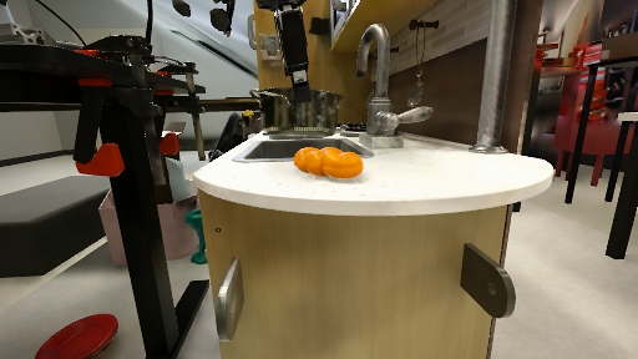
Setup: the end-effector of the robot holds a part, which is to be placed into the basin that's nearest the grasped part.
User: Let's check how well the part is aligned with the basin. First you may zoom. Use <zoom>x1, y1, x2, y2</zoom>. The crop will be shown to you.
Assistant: <zoom>160, 0, 450, 290</zoom>
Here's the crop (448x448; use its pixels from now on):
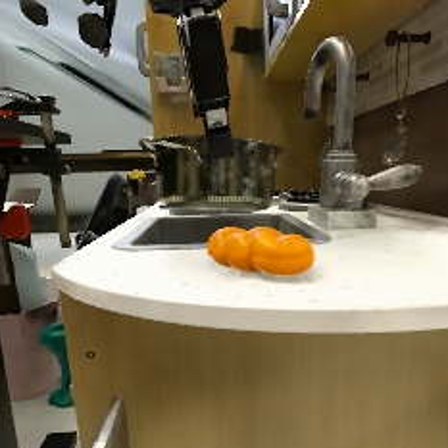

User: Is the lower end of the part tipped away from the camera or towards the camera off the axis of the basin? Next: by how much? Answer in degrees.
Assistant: Towards, 6 deg

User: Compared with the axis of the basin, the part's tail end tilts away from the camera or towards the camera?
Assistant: Away

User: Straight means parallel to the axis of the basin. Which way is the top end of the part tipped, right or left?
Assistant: It's tipped right.
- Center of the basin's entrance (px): (221, 225)
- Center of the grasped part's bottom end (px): (214, 209)
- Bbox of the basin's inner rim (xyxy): [126, 213, 319, 246]
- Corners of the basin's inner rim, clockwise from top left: (126, 246), (159, 217), (279, 213), (319, 238)
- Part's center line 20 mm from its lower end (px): (215, 189)
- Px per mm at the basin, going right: 0.9
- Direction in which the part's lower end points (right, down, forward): [-0.04, 0.99, 0.12]
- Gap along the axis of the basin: 0.019 m
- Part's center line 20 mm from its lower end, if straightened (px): (214, 189)
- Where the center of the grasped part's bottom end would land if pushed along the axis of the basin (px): (215, 228)
